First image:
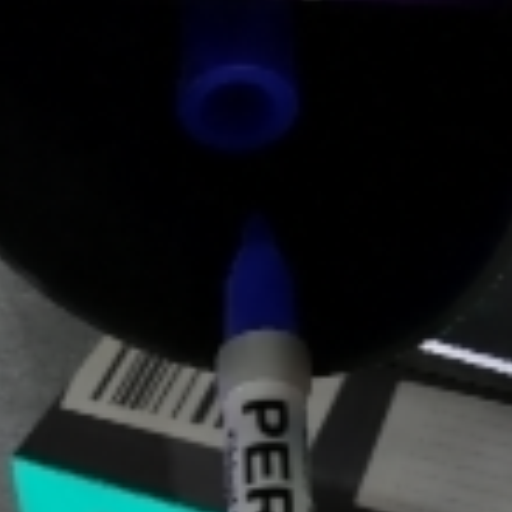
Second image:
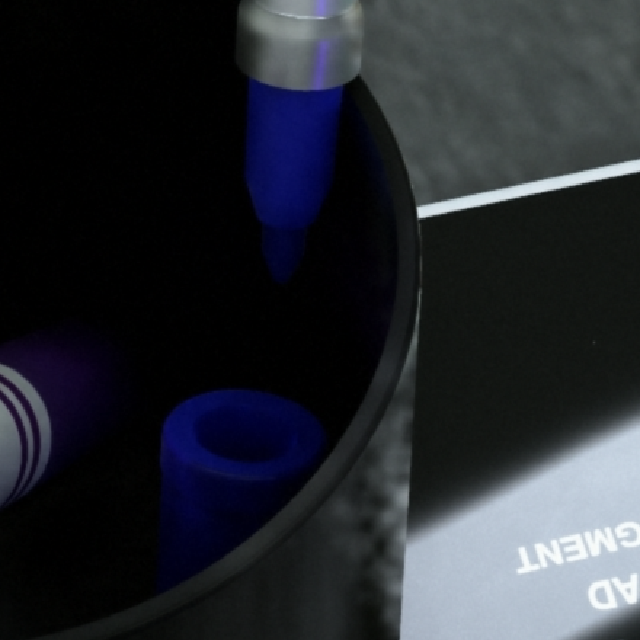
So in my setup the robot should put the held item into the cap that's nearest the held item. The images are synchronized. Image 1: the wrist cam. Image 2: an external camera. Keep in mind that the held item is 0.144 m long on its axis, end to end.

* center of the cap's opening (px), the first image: (237,110)
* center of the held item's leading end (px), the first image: (256,215)
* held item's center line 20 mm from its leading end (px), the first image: (262,339)
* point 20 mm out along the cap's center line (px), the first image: (239,227)
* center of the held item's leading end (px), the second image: (280,279)
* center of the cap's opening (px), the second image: (245,432)
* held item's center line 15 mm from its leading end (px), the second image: (291,139)
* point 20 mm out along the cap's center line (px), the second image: (261,253)
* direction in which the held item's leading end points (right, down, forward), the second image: [-0.09, 0.87, 0.48]
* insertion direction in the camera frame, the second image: [-0.10, 0.87, 0.49]
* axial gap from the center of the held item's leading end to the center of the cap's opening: 0.0157 m
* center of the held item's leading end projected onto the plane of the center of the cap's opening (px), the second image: (267,417)
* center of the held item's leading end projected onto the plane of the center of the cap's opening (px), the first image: (254,125)

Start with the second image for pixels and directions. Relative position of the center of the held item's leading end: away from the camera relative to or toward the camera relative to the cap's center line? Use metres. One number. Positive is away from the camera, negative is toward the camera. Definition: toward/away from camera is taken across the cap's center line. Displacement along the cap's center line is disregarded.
0.0030

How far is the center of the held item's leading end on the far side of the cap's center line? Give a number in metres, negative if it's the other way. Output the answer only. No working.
0.0030

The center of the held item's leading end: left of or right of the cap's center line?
right

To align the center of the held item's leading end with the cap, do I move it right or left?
left

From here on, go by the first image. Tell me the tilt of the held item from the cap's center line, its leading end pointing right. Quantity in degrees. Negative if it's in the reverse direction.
-1.1
